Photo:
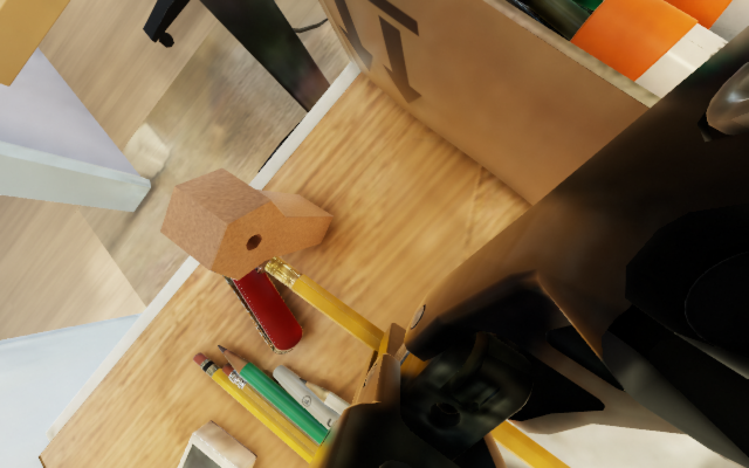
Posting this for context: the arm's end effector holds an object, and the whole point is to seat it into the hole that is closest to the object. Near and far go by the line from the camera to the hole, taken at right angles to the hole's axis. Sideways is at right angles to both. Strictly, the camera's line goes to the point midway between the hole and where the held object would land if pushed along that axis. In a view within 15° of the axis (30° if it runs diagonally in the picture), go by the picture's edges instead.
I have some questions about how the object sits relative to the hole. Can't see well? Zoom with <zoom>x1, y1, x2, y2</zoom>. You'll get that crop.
<zoom>180, 170, 340, 330</zoom>
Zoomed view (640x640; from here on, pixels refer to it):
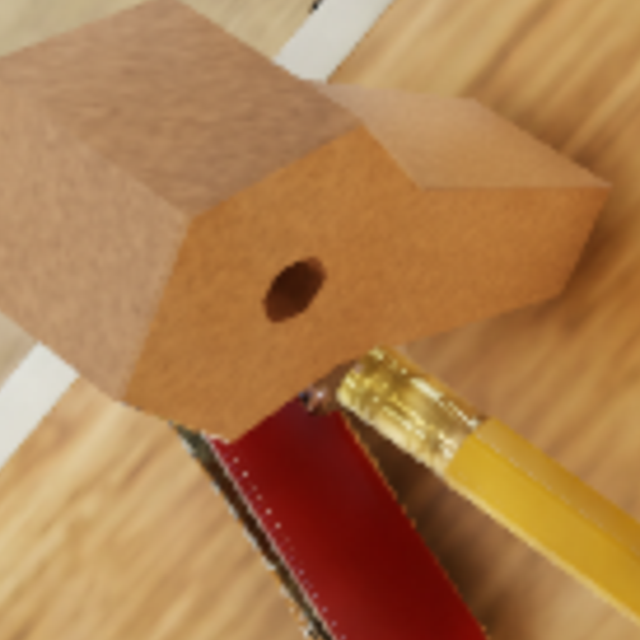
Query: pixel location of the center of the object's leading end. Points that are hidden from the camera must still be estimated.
[365, 372]
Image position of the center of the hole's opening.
[295, 289]
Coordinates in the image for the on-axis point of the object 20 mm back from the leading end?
[523, 488]
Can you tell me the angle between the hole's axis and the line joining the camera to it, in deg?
58
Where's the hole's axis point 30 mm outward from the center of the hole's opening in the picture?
[505, 440]
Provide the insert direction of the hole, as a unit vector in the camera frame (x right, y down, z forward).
[-0.83, -0.51, 0.24]
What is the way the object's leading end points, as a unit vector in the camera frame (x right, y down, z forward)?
[-0.82, -0.55, 0.15]
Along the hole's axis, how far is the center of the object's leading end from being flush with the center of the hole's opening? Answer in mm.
16.1 mm
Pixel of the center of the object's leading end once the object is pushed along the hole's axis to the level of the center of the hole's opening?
[250, 289]
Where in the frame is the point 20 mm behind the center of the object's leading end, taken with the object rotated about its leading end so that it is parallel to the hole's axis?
[519, 484]
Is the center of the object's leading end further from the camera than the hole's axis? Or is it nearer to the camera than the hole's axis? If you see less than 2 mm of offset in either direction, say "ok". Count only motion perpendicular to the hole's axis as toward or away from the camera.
Nearer
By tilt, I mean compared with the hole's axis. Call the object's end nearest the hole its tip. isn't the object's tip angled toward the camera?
yes
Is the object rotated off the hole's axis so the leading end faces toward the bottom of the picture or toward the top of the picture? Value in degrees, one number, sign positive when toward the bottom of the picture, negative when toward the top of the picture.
0
